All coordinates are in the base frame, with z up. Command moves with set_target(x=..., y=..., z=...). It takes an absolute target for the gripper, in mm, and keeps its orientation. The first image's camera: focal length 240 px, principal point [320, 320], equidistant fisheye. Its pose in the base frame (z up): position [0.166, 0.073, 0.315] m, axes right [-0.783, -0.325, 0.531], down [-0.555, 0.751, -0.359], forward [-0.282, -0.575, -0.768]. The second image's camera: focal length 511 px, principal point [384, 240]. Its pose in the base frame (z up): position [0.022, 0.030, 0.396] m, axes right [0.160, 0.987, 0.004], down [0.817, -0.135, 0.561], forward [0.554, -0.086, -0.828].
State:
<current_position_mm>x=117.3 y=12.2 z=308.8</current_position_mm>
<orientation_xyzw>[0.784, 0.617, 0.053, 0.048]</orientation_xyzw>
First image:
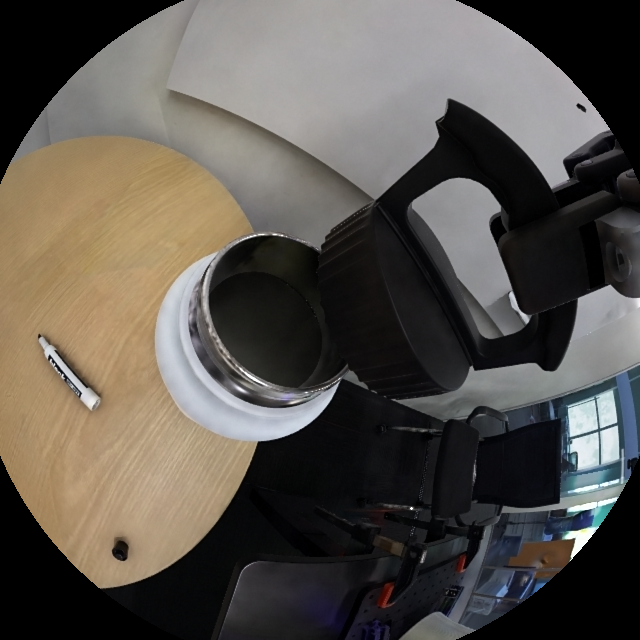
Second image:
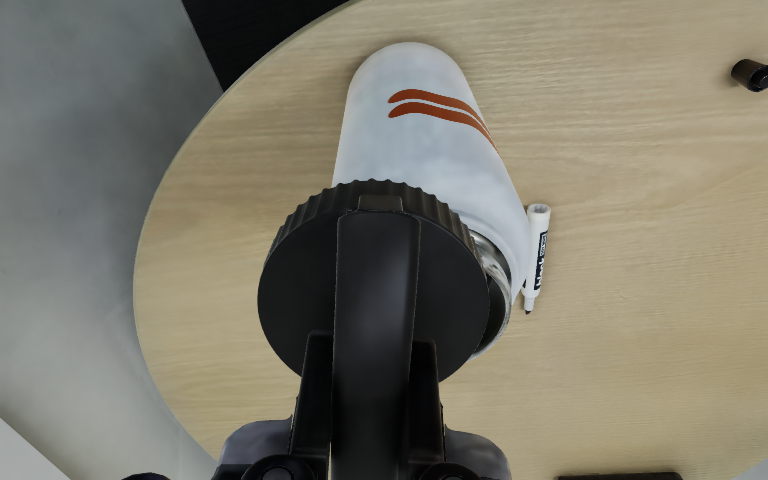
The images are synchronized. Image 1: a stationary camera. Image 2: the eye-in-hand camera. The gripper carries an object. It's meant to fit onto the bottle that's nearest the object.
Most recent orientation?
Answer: [0.784, 0.617, 0.053, 0.048]
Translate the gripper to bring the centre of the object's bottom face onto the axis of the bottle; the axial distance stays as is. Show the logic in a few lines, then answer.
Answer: Now at x=117.3 y=12.2 z=308.8
Move by x=29.5 y=16.9 z=0.0
x: 117.3 + 29.5 = 146.8
y: 12.2 + 16.9 = 29.1
z: 308.8 + 0.0 = 308.8
Answer: set_target(x=146.8, y=29.1, z=308.8)
